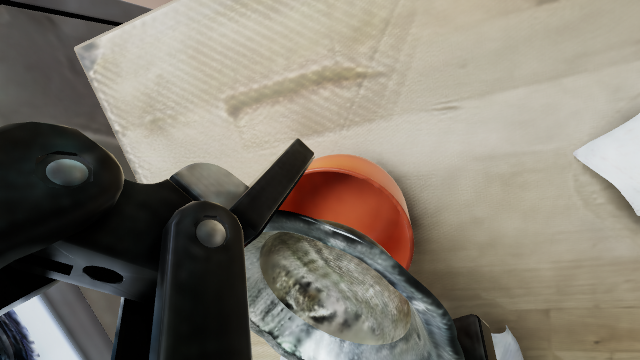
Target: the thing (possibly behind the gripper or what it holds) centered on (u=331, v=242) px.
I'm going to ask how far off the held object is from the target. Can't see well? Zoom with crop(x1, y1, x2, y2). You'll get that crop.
crop(170, 40, 490, 360)
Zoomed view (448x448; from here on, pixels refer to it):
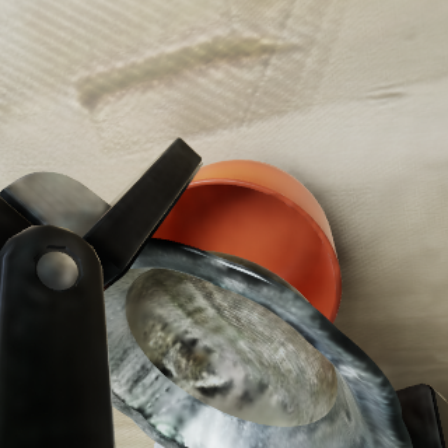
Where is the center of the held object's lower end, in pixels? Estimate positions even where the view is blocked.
[241, 307]
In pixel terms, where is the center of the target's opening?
[226, 284]
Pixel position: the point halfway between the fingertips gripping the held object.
[296, 266]
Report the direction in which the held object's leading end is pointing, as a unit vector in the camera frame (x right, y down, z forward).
[0.41, -0.51, 0.75]
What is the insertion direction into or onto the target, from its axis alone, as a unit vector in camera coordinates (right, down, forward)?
[0.24, -0.34, 0.91]
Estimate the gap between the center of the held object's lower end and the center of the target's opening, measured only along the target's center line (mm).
14 mm
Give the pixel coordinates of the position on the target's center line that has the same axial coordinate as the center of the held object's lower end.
[217, 308]
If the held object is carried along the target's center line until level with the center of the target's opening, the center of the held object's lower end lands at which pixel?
[247, 283]
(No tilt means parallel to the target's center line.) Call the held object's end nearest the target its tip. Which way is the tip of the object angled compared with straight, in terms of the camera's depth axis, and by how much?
Toward the camera, 15°
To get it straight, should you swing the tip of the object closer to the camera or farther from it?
farther
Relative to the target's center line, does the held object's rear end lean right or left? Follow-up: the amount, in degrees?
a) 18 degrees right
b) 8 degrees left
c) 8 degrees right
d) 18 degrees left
b
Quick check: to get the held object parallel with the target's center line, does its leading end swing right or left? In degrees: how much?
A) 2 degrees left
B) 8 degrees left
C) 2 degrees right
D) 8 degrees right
B
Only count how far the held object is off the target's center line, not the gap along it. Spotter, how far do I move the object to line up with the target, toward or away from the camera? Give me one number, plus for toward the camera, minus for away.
-3 mm
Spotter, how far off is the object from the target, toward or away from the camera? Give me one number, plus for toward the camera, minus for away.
+3 mm
